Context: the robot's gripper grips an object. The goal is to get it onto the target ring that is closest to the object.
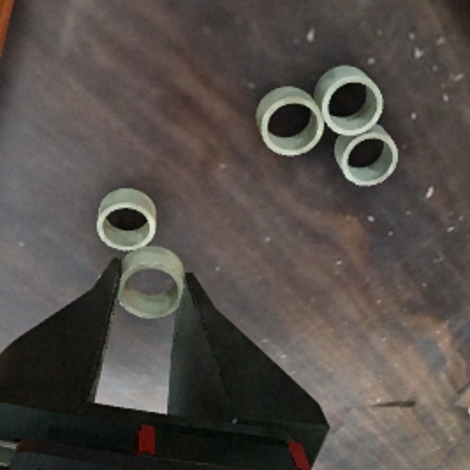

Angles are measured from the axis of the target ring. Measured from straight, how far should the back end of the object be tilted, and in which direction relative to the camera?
7°, away from the camera
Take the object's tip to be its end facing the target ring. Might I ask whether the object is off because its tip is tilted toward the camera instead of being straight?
No
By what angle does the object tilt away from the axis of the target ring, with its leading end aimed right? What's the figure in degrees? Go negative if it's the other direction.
1
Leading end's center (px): [151, 273]
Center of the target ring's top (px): [126, 227]
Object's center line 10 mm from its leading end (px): [150, 291]
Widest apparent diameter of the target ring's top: 59 px
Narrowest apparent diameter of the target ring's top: 47 px
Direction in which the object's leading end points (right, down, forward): [0.05, -0.59, 0.81]
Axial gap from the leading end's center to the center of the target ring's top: 2.51 cm
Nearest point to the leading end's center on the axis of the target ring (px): [122, 272]
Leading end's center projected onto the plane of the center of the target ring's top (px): [152, 228]
